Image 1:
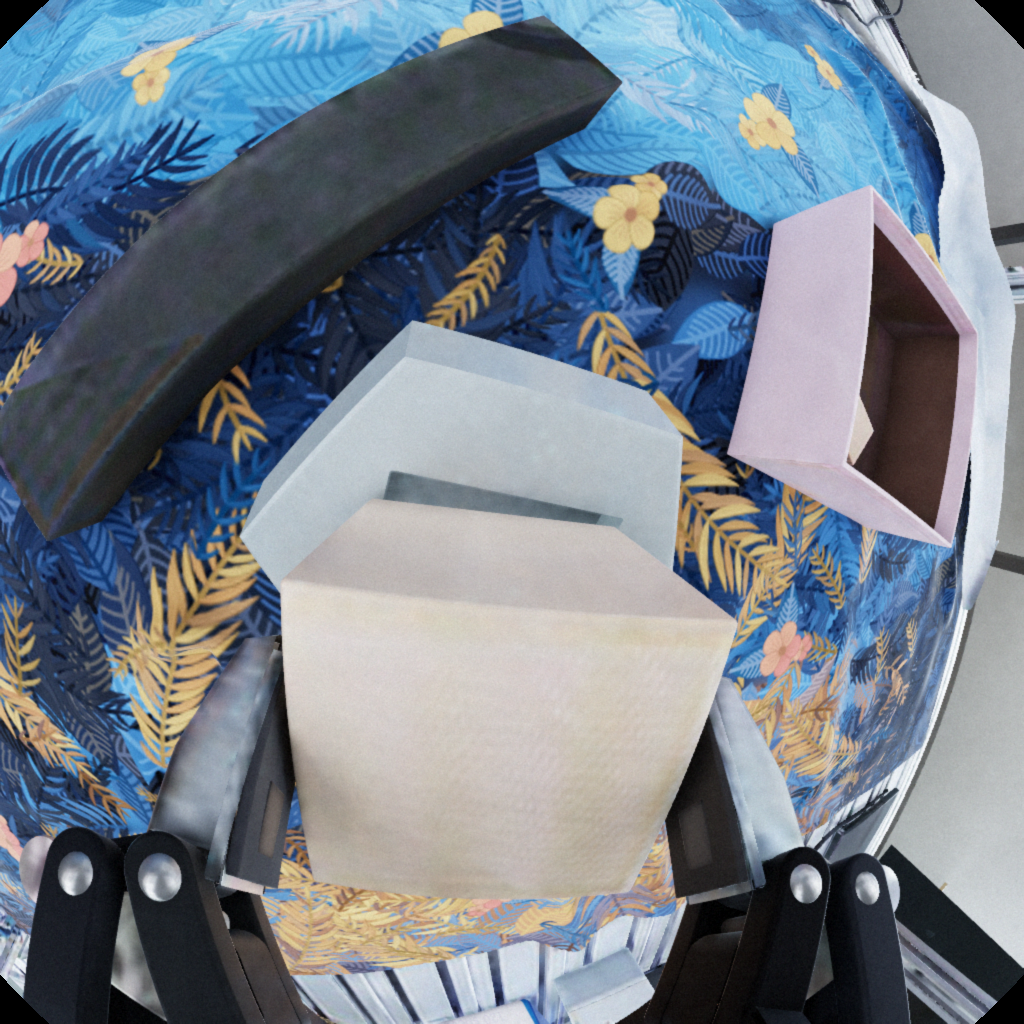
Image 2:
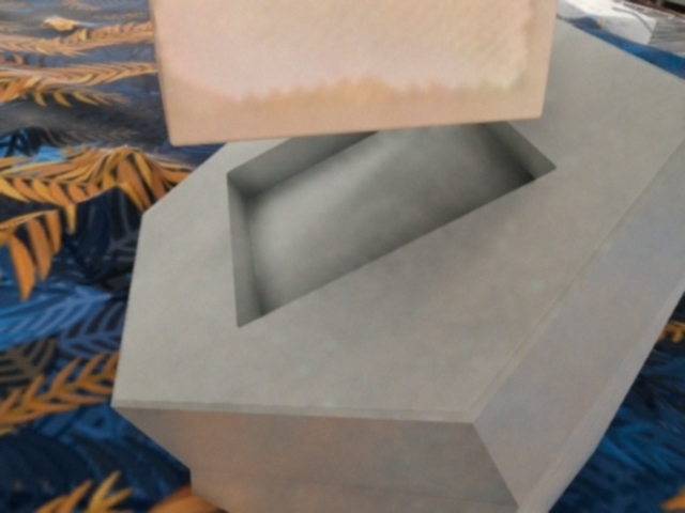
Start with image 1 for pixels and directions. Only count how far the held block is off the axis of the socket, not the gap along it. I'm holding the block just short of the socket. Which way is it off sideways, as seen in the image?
Left.

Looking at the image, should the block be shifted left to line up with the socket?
No

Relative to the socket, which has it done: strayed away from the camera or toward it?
toward

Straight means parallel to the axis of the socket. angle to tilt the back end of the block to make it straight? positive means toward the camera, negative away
-29°

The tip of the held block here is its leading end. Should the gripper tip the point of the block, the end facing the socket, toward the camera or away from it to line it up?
Toward the camera

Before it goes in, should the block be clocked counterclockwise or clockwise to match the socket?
clockwise

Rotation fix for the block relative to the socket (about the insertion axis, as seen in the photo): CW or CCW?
CW
